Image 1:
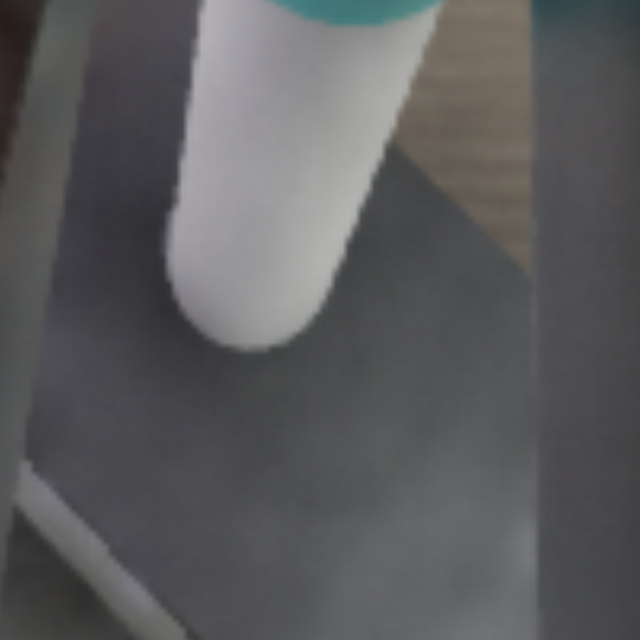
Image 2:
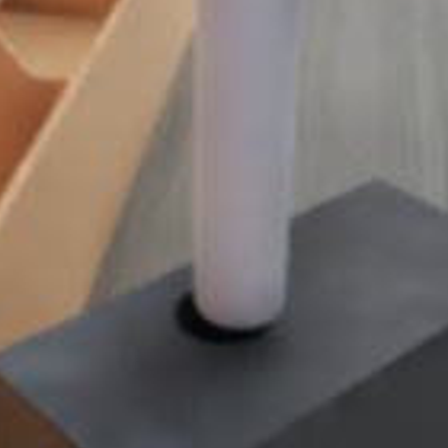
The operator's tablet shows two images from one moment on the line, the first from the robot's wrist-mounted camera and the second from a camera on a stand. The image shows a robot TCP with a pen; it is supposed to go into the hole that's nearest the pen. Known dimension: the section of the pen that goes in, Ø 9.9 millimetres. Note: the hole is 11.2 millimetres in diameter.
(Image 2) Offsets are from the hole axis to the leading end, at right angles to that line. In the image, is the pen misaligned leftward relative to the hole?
No
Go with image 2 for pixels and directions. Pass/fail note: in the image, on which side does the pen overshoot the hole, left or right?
Right
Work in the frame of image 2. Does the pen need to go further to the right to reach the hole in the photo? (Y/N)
N
